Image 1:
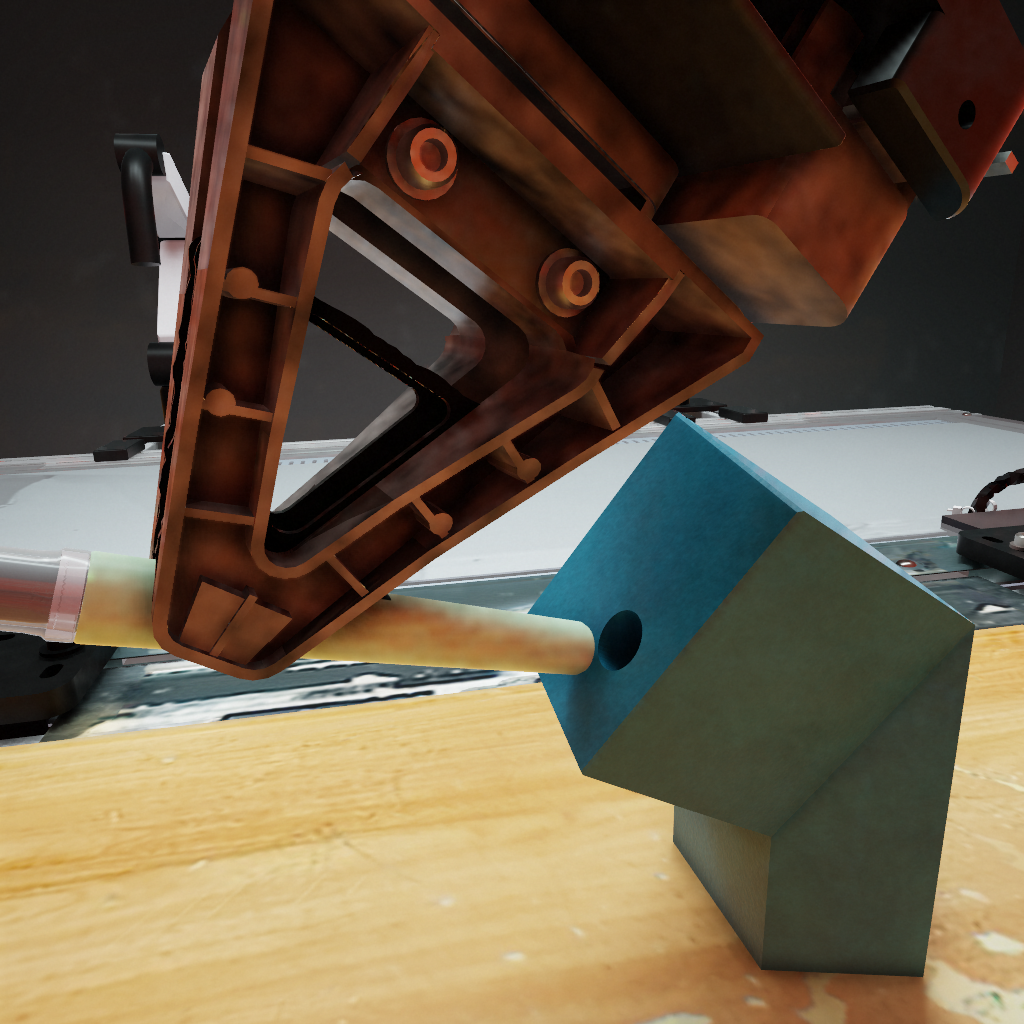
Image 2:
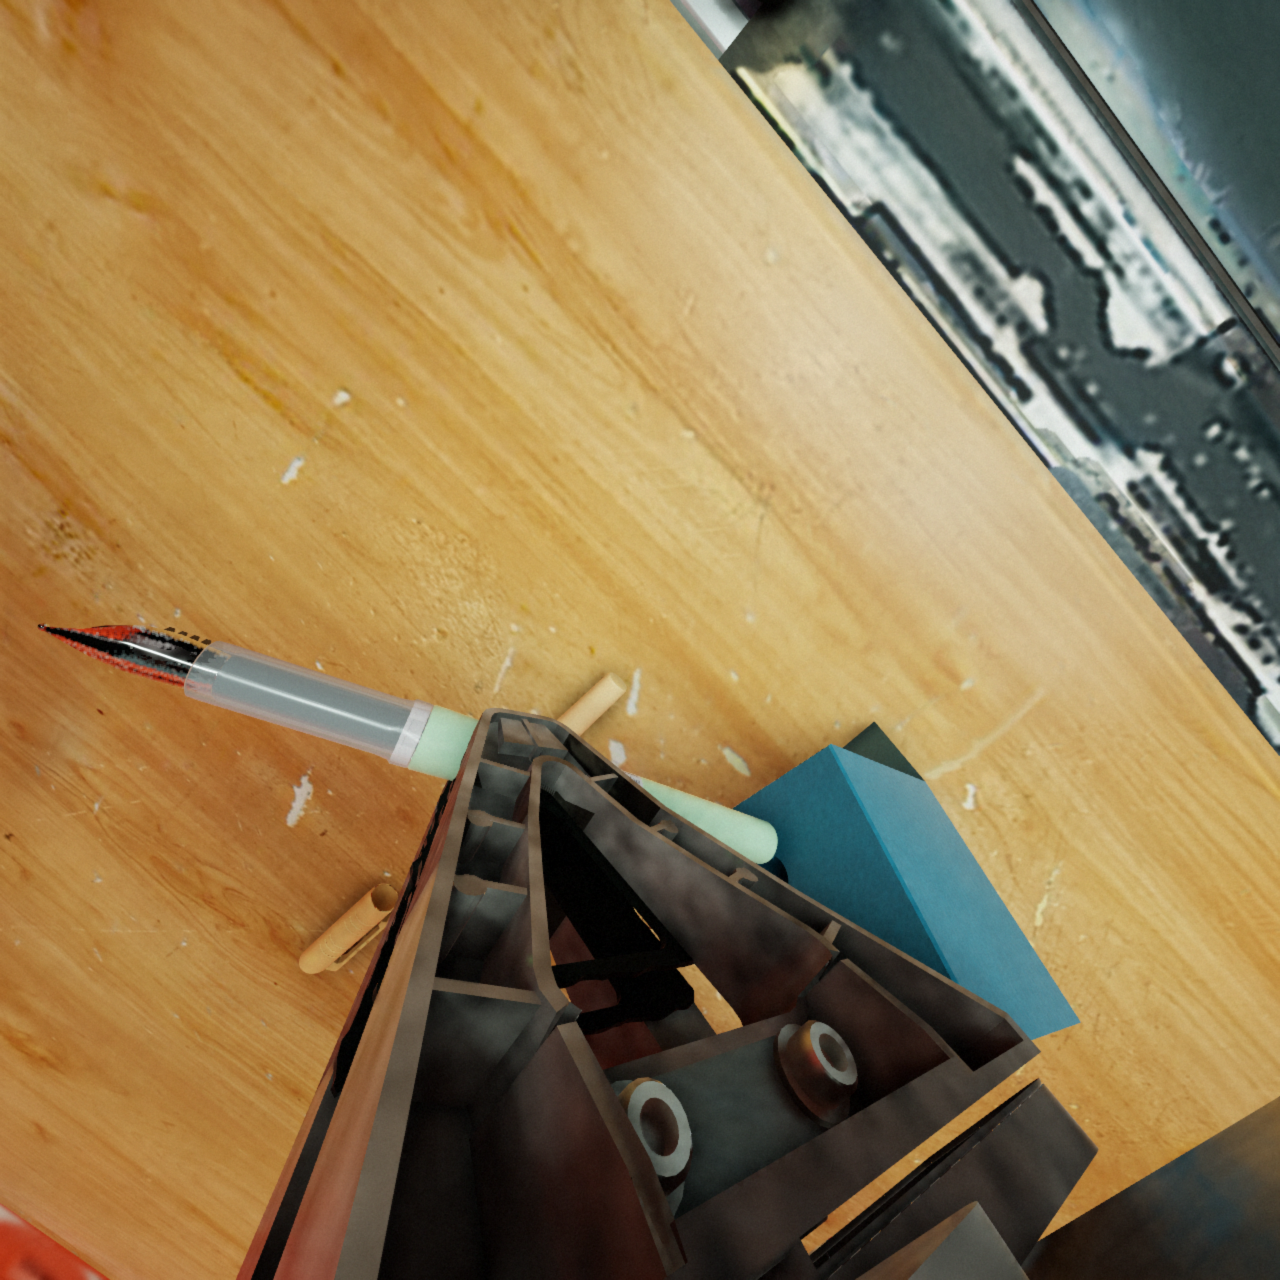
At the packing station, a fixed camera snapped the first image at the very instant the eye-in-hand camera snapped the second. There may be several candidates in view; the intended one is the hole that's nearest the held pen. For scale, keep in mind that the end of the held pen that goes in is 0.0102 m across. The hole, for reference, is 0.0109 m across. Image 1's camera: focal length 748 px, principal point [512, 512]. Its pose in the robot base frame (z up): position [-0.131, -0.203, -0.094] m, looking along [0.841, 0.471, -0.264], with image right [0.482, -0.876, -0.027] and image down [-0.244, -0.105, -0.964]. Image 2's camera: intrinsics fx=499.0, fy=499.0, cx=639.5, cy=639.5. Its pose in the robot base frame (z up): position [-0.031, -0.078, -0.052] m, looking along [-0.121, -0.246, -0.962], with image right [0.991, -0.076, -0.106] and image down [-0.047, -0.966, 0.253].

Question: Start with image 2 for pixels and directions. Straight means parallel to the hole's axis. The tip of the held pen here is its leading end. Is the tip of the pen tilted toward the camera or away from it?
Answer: toward
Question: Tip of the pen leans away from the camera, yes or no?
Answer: No
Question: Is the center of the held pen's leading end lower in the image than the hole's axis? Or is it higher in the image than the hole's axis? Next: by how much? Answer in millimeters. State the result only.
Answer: higher, 8 mm
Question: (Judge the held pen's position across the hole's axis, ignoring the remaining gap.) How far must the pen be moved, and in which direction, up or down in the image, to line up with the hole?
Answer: 8 mm down
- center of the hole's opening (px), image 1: [619, 640]
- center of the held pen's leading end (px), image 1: [580, 648]
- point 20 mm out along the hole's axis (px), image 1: [529, 599]
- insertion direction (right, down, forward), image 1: [0.79, 0.41, 0.46]
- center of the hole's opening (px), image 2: [767, 879]
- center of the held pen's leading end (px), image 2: [765, 843]
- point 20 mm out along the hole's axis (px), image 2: [707, 873]
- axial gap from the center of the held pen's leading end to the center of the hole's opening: 2 mm
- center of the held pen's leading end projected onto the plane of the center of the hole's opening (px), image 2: [771, 844]
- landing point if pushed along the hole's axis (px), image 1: [589, 652]
